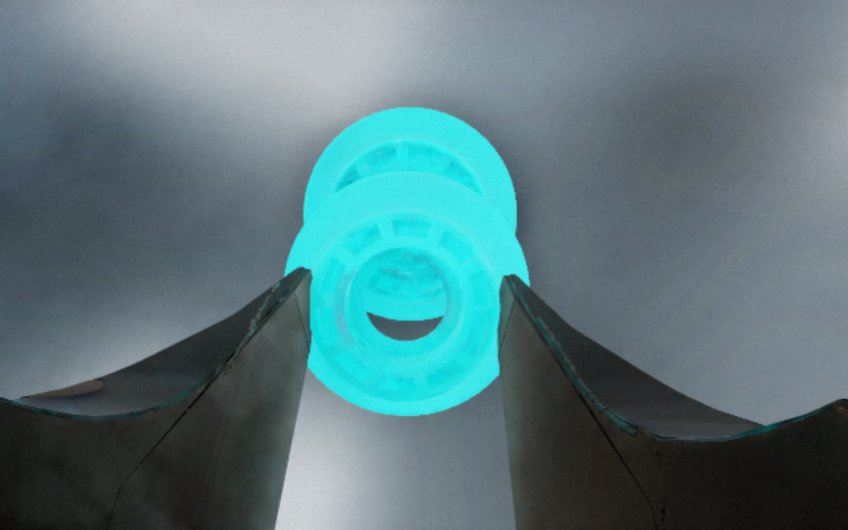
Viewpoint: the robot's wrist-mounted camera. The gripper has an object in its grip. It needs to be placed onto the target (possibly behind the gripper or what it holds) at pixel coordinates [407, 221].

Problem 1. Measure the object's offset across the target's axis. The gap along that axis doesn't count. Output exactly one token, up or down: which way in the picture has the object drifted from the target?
down
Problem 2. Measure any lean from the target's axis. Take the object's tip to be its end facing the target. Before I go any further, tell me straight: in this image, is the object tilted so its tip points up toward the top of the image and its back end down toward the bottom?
No
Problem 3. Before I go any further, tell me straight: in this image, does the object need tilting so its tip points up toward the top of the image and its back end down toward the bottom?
Yes
